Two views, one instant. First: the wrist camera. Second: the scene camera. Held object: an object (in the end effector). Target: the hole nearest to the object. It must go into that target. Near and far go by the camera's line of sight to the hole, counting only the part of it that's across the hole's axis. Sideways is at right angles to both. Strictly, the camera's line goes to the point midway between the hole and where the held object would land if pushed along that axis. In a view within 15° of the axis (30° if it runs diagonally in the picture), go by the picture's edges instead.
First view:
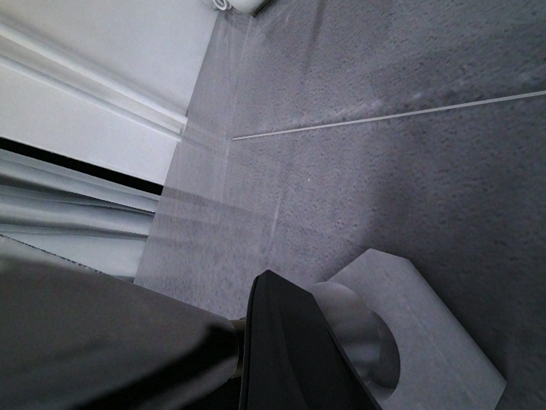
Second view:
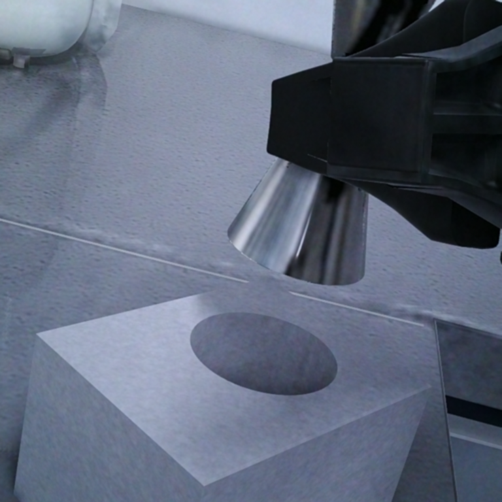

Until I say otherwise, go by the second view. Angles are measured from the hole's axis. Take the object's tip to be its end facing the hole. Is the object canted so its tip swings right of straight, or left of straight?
Left

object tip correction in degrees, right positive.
4

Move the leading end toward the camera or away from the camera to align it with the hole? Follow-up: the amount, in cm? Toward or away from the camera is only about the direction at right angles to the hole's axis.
1.1 cm toward

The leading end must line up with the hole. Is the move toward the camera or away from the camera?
toward

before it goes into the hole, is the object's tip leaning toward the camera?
yes

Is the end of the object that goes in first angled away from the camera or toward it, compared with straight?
toward

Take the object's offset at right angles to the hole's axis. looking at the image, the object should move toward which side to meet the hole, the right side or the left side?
the left side

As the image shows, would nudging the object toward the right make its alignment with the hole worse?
Yes
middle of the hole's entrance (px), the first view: (353, 349)
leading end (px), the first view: (328, 334)
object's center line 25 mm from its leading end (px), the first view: (291, 339)
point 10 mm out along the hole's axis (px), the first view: (342, 352)
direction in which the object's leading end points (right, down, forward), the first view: [0.66, 0.29, 0.69]
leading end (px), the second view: (296, 251)
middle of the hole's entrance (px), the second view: (264, 351)
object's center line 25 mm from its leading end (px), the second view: (322, 171)
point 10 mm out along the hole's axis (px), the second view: (271, 321)
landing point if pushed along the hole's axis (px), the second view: (274, 334)
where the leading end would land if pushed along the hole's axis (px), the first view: (362, 329)
